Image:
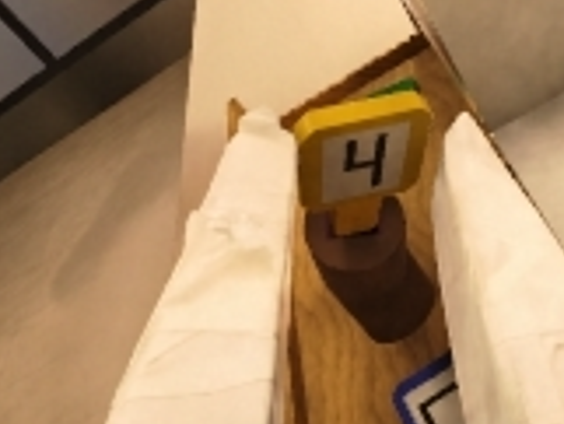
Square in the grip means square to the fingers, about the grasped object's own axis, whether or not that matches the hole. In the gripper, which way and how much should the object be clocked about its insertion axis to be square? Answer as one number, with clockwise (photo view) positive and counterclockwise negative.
16°
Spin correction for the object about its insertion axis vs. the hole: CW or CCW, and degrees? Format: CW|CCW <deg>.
CW 14
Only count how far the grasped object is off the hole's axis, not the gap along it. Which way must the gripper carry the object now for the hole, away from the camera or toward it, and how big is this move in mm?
Away from the camera, 2 mm.
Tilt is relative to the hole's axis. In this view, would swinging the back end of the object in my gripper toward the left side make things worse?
No
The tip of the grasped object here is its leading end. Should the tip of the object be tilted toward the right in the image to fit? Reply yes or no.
yes
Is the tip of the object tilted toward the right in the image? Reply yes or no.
no
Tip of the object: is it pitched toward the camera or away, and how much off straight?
Toward, 9°
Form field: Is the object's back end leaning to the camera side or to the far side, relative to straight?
The back end leans 9° to the far side.
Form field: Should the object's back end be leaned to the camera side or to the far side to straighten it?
The back end should be leaned 9° to the camera side.
